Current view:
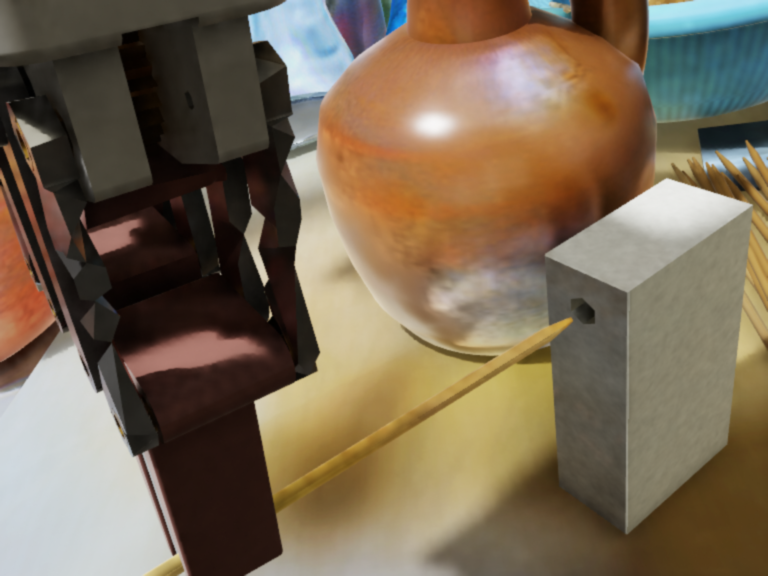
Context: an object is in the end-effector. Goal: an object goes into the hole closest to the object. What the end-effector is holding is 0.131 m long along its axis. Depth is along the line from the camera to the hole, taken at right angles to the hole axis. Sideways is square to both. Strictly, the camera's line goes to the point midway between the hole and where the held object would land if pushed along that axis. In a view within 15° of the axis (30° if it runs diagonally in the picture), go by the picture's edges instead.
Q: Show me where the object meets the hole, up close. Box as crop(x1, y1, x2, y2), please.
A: crop(460, 230, 620, 390)
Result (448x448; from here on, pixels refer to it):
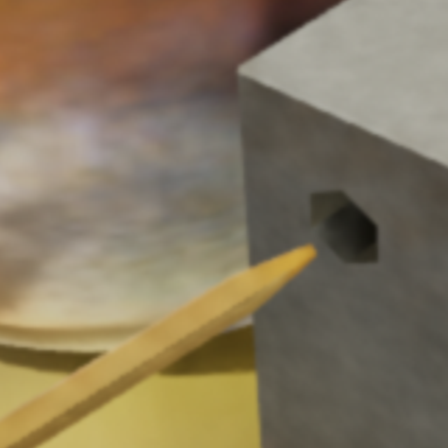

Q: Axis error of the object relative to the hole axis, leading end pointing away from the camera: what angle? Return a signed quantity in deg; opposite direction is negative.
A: -2.9

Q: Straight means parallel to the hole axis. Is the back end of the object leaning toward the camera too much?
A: No

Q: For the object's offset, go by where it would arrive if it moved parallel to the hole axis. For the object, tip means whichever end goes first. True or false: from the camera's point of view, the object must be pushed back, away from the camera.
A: True

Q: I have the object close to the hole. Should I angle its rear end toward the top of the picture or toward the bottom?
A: Bottom
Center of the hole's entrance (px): [343, 227]
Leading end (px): [311, 250]
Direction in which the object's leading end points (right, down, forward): [0.82, -0.44, 0.38]
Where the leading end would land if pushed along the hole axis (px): [347, 225]
